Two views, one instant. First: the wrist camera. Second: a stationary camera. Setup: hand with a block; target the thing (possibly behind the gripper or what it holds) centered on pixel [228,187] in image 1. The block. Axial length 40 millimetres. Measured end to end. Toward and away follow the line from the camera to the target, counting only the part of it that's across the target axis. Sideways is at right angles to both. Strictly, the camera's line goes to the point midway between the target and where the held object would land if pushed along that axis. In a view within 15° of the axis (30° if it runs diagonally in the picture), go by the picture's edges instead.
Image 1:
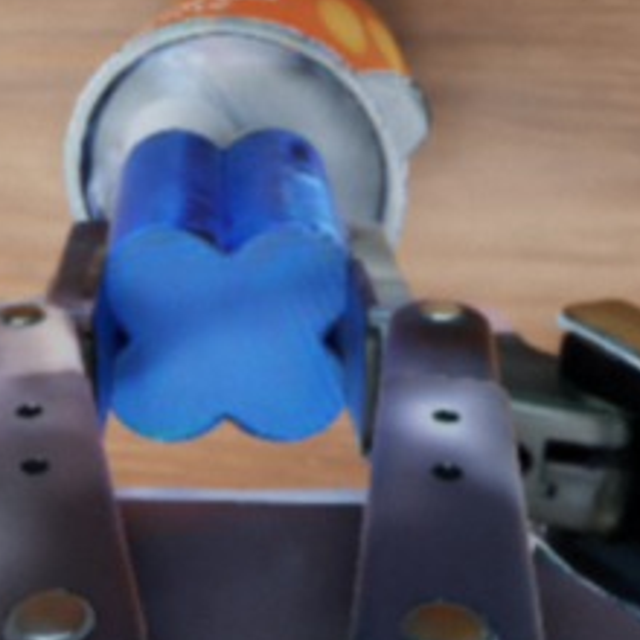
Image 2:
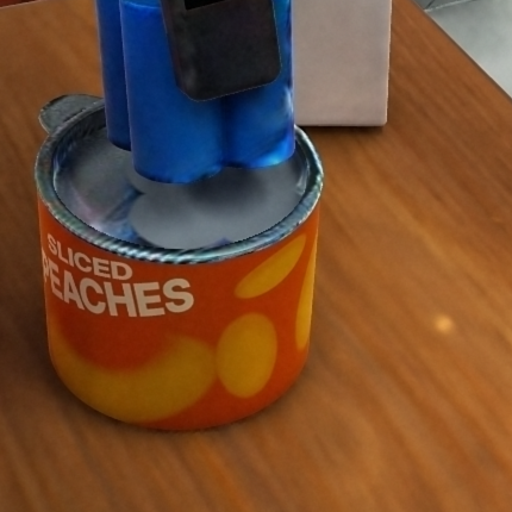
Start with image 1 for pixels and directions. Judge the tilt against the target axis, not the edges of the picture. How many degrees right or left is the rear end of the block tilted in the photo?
11° right.
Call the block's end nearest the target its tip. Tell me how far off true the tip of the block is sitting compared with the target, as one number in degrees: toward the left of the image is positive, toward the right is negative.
11°
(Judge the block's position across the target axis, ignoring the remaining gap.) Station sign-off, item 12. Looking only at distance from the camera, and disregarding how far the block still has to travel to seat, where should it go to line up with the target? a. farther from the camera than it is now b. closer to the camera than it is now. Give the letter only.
b
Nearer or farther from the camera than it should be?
farther
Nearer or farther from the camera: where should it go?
nearer
